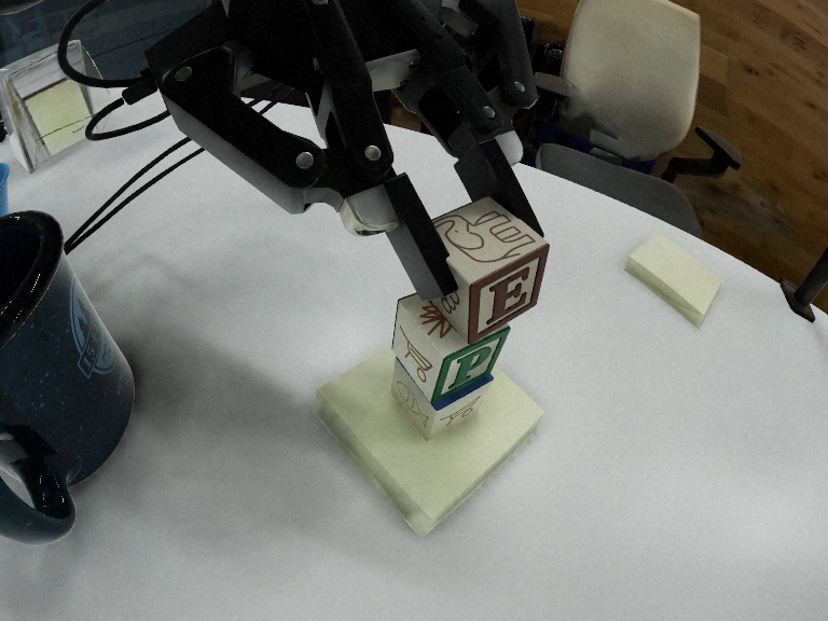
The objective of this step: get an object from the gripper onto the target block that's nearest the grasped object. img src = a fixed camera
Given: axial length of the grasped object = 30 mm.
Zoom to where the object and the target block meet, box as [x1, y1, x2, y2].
[370, 180, 600, 410]
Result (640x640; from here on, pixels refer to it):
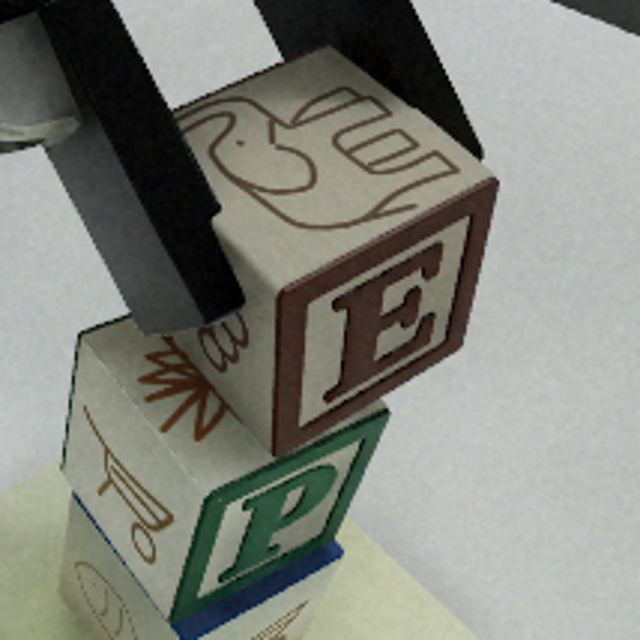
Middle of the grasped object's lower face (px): [301, 325]
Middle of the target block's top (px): [236, 370]
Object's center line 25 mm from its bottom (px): [308, 181]
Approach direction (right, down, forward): [-0.12, 0.68, 0.72]
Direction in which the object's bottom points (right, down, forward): [0.09, 0.61, 0.79]
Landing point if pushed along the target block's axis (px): [293, 351]
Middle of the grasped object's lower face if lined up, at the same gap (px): [243, 344]
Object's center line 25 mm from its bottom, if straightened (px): [350, 168]
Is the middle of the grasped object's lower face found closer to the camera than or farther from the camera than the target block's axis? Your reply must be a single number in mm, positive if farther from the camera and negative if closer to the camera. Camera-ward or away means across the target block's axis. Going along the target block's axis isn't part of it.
6.3
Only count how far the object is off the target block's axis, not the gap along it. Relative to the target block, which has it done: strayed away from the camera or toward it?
away
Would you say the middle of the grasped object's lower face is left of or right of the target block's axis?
Right
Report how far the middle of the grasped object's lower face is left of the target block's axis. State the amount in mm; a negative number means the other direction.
-6.3
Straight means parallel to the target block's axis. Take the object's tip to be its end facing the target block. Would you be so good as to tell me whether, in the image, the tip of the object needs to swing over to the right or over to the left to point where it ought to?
It needs to swing 9° over to the left.
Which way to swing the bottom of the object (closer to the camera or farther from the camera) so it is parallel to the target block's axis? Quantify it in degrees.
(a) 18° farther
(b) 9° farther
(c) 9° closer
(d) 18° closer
c
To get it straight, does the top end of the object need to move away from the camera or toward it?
Away
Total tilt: 13°
